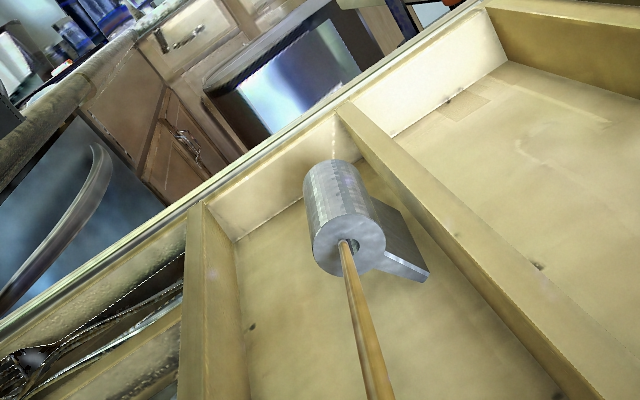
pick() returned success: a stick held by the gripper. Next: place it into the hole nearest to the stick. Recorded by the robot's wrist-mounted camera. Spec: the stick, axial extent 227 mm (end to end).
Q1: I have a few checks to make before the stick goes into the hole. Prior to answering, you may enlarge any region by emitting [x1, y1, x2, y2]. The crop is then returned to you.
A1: [290, 190, 390, 290]
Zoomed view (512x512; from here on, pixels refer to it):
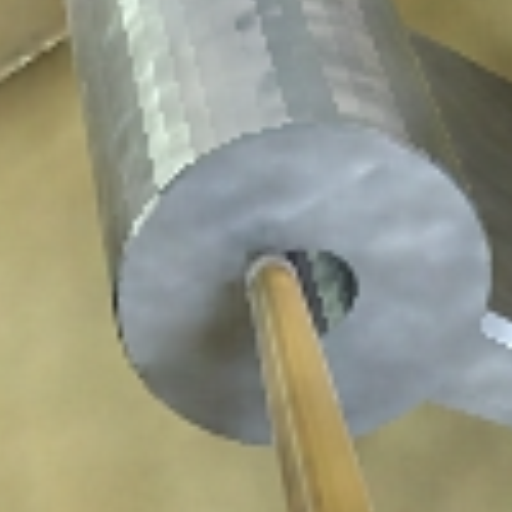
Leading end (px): (271, 276)
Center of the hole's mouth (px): (305, 294)
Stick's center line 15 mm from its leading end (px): (302, 404)
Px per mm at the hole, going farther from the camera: 12.4
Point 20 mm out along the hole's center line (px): (354, 471)
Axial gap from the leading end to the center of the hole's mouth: 2.6 mm
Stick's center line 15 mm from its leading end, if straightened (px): (305, 407)
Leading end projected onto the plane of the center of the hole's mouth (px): (265, 255)
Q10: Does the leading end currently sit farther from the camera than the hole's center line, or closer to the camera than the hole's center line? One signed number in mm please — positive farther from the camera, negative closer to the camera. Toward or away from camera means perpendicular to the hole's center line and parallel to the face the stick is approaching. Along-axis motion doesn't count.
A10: -3.8
